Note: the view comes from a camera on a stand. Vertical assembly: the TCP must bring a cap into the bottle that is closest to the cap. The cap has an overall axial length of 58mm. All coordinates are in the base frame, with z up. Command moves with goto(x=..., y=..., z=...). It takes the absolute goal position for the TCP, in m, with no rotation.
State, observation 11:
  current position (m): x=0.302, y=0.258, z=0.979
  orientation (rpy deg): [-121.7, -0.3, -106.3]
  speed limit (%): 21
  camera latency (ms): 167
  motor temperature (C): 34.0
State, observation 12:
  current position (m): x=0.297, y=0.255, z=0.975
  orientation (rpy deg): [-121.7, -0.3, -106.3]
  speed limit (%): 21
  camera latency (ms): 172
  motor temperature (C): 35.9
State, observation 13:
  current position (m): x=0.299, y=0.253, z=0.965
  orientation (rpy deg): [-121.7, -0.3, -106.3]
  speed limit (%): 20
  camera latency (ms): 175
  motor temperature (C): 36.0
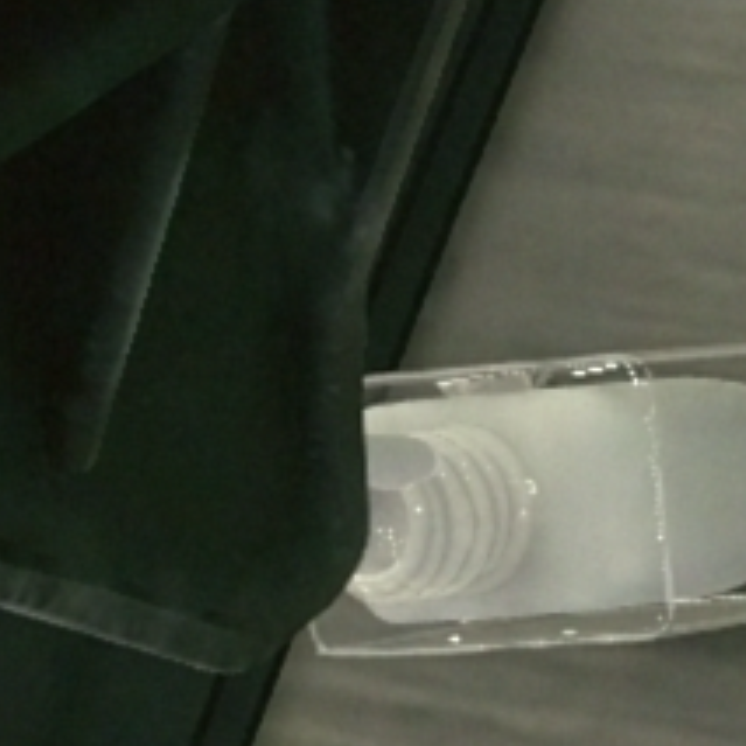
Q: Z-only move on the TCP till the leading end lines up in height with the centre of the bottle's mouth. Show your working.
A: Now at x=0.299, y=0.253, z=0.965
Move by x=0.000, y=0.000, z=-0.001
x: 0.299 + 0.000 = 0.299
y: 0.253 + 0.000 = 0.253
z: 0.965 - 0.001 = 0.964
Answer: goto(x=0.299, y=0.253, z=0.964)

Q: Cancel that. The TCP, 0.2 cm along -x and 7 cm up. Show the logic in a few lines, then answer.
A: Now at x=0.299, y=0.253, z=0.965
Move by x=-0.002, y=0.000, z=0.070
x: 0.299 - 0.002 = 0.297
y: 0.253 + 0.000 = 0.253
z: 0.965 + 0.070 = 1.035
Answer: goto(x=0.297, y=0.253, z=1.035)
